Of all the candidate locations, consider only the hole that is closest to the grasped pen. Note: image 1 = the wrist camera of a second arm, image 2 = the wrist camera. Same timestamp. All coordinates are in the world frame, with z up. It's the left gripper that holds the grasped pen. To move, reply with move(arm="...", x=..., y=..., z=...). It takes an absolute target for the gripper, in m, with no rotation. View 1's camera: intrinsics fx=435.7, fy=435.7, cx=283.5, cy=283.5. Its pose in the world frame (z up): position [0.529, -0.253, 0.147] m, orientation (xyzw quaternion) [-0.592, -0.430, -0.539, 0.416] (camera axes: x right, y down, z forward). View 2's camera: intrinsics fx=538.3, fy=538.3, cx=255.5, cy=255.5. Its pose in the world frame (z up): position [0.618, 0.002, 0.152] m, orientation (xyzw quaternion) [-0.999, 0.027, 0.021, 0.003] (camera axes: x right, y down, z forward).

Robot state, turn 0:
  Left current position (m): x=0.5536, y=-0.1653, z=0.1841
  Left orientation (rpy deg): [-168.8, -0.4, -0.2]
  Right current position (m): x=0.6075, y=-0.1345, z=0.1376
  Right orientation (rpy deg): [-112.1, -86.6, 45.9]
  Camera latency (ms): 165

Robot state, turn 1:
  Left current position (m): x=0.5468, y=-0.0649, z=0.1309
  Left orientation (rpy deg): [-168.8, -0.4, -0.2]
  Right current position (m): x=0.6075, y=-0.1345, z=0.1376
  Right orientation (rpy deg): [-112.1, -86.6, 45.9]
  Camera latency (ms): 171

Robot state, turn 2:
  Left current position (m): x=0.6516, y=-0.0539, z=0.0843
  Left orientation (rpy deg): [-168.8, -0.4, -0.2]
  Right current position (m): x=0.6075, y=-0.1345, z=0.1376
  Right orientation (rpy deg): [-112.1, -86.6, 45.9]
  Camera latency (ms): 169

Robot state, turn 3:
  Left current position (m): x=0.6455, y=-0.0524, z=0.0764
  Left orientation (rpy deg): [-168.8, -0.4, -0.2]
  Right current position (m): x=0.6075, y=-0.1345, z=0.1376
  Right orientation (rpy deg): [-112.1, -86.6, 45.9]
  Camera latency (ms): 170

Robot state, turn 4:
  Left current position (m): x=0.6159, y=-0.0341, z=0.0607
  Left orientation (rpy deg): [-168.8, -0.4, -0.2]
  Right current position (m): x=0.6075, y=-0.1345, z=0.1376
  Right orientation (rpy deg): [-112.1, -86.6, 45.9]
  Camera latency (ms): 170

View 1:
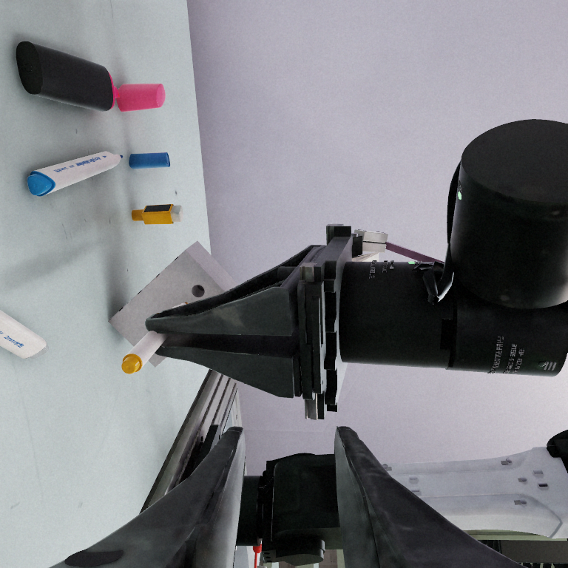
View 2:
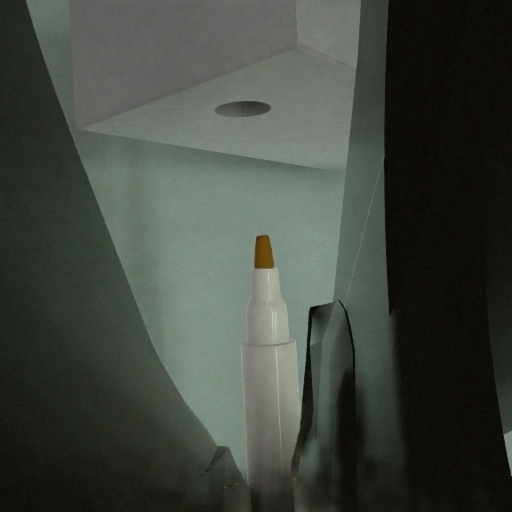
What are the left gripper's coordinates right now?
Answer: x=0.6159, y=-0.0341, z=0.0607
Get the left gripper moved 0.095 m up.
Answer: move(arm="left", x=0.6159, y=-0.0341, z=0.1557)
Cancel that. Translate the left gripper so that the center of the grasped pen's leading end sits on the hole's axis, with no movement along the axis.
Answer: move(arm="left", x=0.6140, y=-0.0341, z=0.0634)
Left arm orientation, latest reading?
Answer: [-168.8, -0.4, -0.2]
